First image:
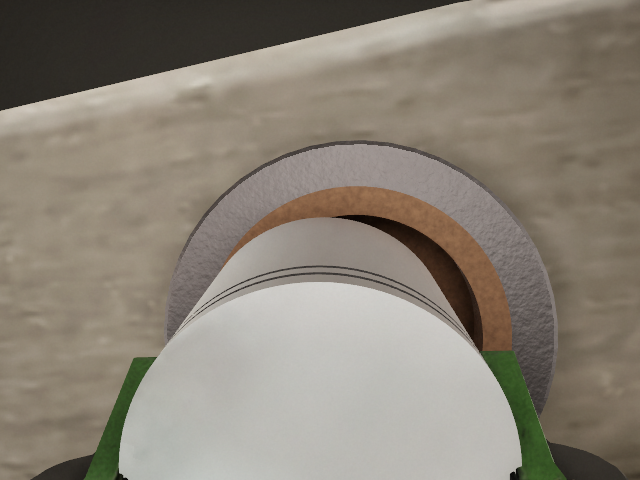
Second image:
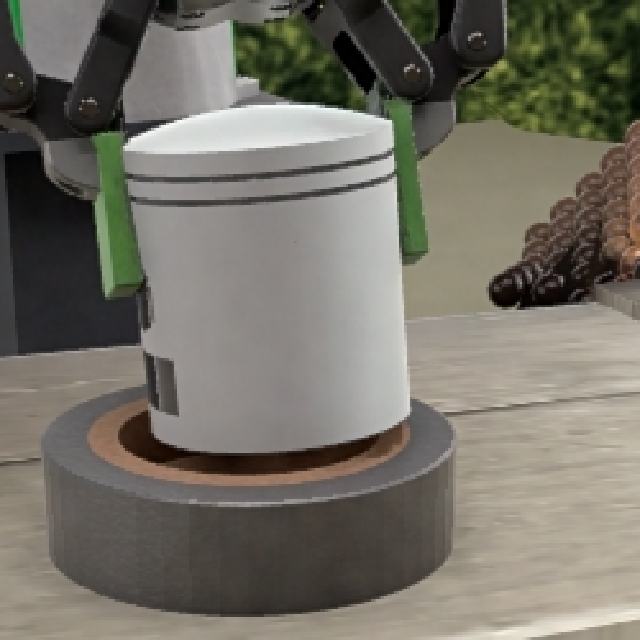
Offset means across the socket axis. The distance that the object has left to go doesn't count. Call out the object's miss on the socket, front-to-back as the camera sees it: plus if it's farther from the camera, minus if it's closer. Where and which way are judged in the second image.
+1.0 mm
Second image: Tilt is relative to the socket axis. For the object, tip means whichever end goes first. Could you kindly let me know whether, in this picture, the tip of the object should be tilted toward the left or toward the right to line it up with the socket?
The tip should be tilted toward the left.
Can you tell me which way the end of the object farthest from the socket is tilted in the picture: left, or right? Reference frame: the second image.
Left
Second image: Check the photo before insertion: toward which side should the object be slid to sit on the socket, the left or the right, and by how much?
The left, 8.5 mm
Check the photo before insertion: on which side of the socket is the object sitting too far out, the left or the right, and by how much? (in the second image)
The right, 8.5 mm
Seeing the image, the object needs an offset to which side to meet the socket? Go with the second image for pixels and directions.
The left
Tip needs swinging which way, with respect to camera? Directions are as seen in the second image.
Away from the camera.
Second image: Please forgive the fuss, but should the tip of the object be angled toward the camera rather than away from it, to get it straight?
No
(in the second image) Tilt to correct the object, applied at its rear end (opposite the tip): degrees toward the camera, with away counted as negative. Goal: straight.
4°
